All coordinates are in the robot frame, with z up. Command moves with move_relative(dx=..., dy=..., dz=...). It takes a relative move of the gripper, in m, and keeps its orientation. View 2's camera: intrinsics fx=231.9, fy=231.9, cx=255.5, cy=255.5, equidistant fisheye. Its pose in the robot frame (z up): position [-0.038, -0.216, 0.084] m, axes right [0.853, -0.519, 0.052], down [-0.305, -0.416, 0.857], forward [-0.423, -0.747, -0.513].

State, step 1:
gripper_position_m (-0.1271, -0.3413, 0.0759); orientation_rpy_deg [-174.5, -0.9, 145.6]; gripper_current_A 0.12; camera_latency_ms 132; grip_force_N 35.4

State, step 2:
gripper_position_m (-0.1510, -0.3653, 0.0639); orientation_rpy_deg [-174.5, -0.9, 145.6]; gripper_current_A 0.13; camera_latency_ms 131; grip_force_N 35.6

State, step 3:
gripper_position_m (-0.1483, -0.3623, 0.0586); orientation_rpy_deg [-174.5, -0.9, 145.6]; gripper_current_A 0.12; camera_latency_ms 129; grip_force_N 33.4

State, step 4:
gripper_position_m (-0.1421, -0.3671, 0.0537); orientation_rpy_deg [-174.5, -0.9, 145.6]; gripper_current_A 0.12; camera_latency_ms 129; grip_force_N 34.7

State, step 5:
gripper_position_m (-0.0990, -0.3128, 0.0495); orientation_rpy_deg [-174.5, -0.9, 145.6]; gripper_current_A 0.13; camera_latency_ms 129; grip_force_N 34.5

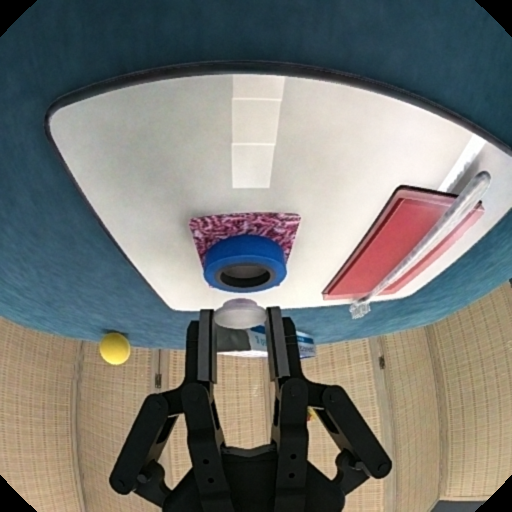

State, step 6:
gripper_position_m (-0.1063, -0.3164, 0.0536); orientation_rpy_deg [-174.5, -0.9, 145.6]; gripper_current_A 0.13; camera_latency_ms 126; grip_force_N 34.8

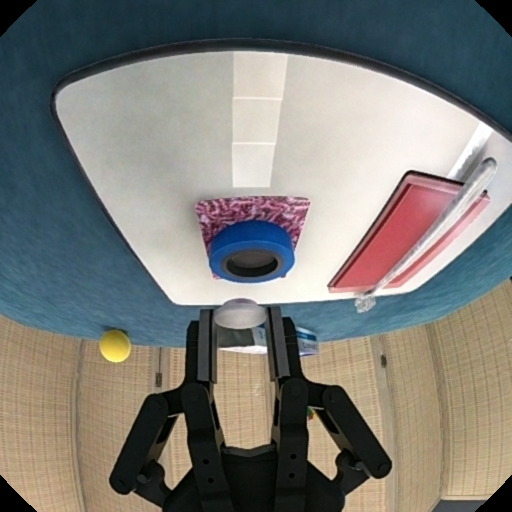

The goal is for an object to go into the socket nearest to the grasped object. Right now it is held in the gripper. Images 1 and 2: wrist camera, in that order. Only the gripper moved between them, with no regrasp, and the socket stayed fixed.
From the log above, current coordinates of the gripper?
(-0.1063, -0.3164, 0.0536)
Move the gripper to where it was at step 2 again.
move_relative(dx=-0.0447, dy=-0.0489, dz=0.0103)
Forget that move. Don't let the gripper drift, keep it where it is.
move_relative(dx=0.0000, dy=0.0000, dz=0.0000)
